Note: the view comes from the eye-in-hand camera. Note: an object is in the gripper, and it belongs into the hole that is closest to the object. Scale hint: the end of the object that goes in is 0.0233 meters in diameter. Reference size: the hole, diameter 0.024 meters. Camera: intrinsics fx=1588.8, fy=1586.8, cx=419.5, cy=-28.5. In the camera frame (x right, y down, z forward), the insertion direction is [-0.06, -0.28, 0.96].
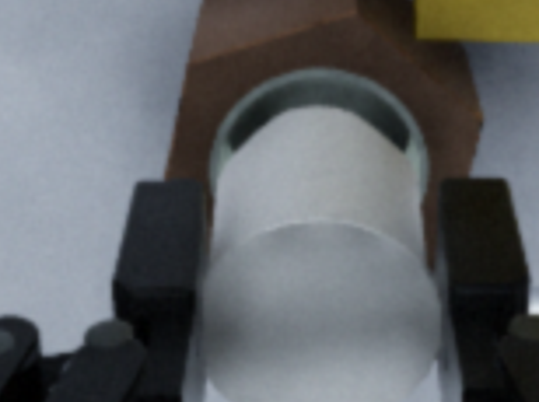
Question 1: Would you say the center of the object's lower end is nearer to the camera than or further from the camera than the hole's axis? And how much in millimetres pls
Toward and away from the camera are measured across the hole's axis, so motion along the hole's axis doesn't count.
Further, 0.4 mm
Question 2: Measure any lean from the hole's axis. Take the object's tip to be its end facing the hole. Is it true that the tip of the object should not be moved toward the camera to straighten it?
Yes
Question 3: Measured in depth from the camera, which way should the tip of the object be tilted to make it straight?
Away from the camera
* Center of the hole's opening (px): (319, 171)
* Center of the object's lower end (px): (318, 195)
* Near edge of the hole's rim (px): (319, 77)
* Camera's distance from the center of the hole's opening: 19.3 cm
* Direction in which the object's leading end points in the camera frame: [-0.06, -0.39, 0.92]
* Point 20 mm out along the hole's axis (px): (319, 245)
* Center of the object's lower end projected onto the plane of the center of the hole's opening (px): (318, 174)
